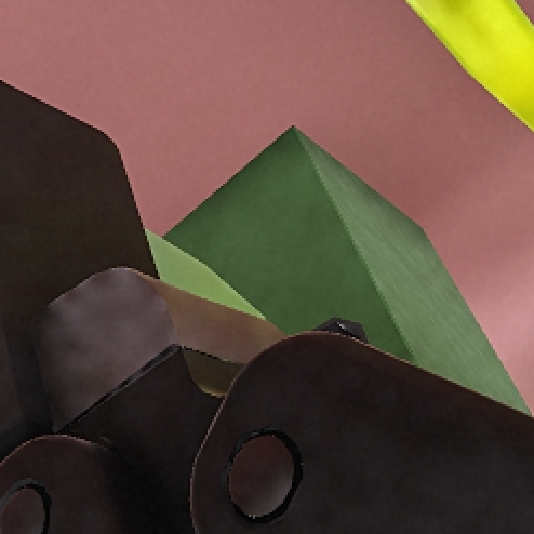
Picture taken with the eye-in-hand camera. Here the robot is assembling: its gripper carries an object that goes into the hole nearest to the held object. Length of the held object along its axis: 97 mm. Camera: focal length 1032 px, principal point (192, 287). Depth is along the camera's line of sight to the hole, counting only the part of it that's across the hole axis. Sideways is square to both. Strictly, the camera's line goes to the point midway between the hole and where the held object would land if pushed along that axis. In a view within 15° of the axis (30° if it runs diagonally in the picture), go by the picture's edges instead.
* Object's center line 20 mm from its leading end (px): (167, 282)
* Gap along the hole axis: 18.5 mm
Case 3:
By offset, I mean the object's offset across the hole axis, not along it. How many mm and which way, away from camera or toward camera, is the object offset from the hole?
1.7 mm toward the camera.
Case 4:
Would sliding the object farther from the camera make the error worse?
No
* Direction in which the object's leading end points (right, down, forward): [0.62, 0.26, 0.74]
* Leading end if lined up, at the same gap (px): (255, 317)
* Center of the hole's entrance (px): (331, 359)
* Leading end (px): (263, 321)
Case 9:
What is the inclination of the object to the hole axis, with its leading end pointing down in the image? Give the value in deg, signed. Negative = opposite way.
-4
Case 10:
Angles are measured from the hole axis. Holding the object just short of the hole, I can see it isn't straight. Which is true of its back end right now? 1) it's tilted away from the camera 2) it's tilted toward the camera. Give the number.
2
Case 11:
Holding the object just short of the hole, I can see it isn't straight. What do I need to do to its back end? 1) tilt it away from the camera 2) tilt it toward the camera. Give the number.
1
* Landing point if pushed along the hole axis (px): (339, 363)
